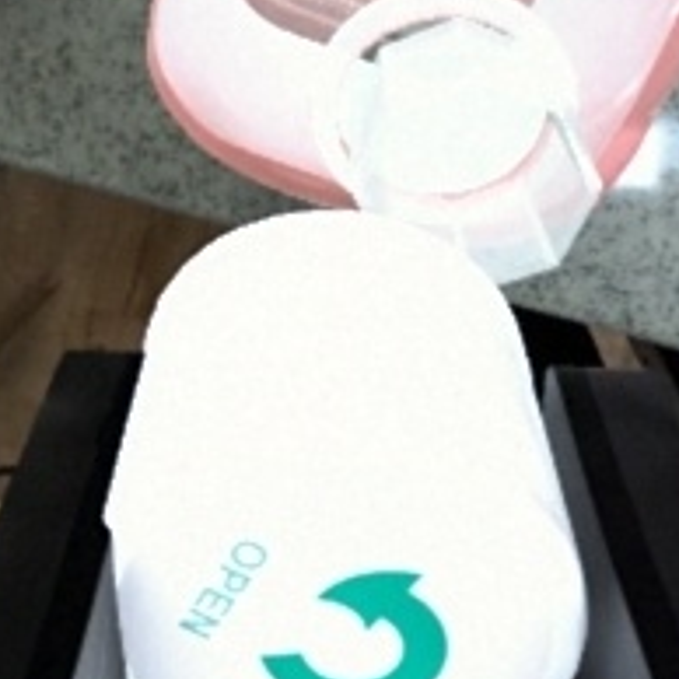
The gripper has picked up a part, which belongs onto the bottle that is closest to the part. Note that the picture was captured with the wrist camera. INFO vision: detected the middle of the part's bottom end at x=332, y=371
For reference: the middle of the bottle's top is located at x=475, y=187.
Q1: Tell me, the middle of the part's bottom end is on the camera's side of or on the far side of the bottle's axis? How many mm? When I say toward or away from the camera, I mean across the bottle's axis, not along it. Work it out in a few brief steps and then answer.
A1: Leading end at x=332, y=371, bottle at x=475, y=187
Gap along the axis ≈ 20.4 mm
Pushed straight on, it lands at x=336, y=242
Its miss has a component of 40.4 px away from the camera
Scale that way ≈ 8.66 px/mm
Offset = 40.4 / 8.66 = 4.7 mm
So: 4.7 mm to the far side
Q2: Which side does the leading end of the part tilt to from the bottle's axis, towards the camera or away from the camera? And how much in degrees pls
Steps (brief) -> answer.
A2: Leading end at x=332, y=371
20 mm back along its center line: x=328, y=588
If it were straight, that would be at x=326, y=587
The difference has a component of 1.3 px away from the camera
At about 12.42 px/mm, that's 1.3 / 12.42 = 0.1 mm
Its tail end leans asin(0.1 / 20) = 0° that way
So: 0°
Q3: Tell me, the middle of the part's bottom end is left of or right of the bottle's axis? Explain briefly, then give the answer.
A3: Leading end at x=332, y=371, bottle at x=475, y=187
Gap along the axis ≈ 20.4 mm
Pushed straight on, it lands at x=336, y=242
Its miss has a component of 145.3 px left
Scale that way ≈ 9.81 px/mm
Offset = 145.3 / 9.81 = 14.8 mm
So: Left
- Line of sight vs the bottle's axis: 28°
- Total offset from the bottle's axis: 15.5 mm
